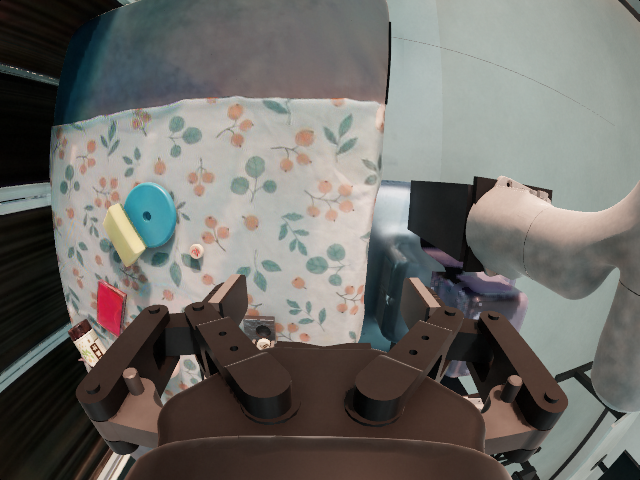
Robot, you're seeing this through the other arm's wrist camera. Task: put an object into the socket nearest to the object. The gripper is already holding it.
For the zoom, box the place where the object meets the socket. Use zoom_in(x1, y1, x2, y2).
zoom_in(220, 260, 320, 360)
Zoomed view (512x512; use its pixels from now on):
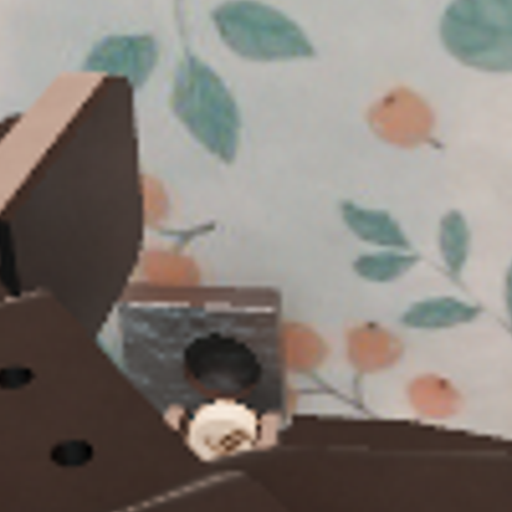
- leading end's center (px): (227, 431)
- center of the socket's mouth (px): (221, 368)
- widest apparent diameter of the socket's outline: 80 px
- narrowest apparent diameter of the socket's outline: 64 px
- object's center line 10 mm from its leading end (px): (223, 447)
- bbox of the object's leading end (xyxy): [191, 401, 264, 461]
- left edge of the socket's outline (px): (183, 356)
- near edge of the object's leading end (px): (236, 403)
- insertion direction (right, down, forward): [-0.01, -0.22, 0.97]
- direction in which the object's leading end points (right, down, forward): [-0.05, -0.20, 0.98]
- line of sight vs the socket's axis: 34°
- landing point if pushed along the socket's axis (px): (239, 392)
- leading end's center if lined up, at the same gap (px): (208, 407)
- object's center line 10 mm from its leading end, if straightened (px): (222, 448)

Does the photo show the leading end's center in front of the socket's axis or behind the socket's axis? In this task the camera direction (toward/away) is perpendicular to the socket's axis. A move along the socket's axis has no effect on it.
behind

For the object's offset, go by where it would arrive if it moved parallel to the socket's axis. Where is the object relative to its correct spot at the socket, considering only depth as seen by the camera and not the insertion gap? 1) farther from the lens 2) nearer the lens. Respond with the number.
1

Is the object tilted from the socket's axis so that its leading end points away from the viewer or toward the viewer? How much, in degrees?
Hard to tell from this view: somewhere between 11° toward and 19° away. I'd look again from closer, or from another side.
